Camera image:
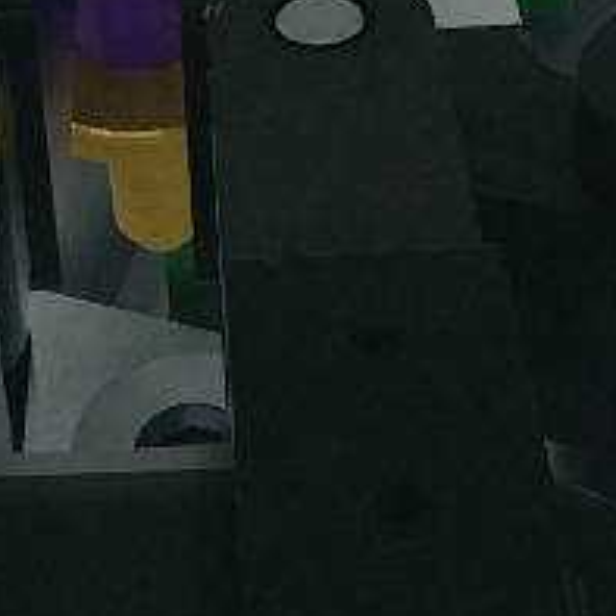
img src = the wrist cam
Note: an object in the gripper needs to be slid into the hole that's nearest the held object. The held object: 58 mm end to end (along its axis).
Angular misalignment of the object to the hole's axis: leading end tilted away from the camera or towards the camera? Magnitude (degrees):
1° away
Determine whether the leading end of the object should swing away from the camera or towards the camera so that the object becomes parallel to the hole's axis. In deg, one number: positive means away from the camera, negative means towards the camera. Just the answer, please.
-1
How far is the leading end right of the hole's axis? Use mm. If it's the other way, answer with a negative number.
-0.5
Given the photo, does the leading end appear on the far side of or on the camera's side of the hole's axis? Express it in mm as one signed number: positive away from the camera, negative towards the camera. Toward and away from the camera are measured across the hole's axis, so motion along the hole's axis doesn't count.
-4.1
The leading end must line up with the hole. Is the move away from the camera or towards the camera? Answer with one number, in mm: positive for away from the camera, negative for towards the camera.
4.1
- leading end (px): (162, 230)
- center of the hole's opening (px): (193, 453)
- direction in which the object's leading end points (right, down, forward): [0.09, 0.61, 0.78]
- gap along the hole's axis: 43.1 mm
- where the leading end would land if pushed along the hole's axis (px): (192, 487)
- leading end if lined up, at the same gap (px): (164, 194)
